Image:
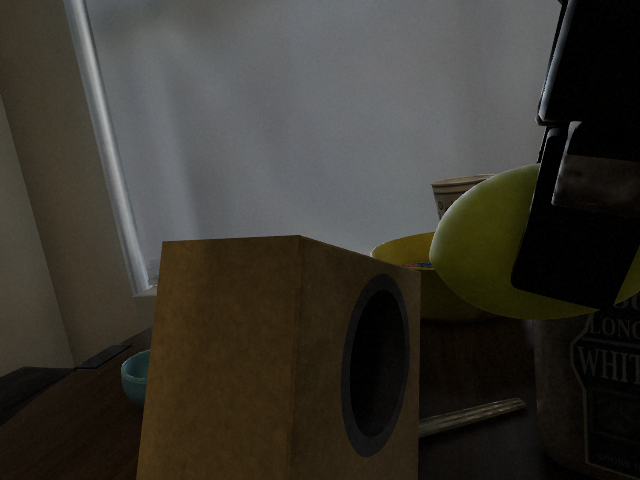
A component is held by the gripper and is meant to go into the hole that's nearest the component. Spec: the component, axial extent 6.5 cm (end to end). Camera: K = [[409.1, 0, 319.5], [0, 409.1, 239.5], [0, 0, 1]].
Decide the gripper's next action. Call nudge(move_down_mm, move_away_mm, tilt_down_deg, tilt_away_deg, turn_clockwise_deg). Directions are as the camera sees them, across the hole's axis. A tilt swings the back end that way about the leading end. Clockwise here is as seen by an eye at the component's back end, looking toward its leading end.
nudge(35.0, -0.9, 7, 3, 0)

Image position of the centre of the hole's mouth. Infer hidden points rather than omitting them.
[381, 360]

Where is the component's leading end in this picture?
[430, 257]

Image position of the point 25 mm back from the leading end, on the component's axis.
[511, 246]

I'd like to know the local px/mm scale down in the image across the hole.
3.1

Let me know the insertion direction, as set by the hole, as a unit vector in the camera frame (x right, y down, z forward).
[-0.86, 0.03, 0.51]

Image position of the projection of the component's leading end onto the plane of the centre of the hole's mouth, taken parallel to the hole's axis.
[385, 258]

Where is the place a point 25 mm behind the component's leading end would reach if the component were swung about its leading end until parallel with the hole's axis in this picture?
[512, 257]

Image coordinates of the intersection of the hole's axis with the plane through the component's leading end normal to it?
[428, 366]
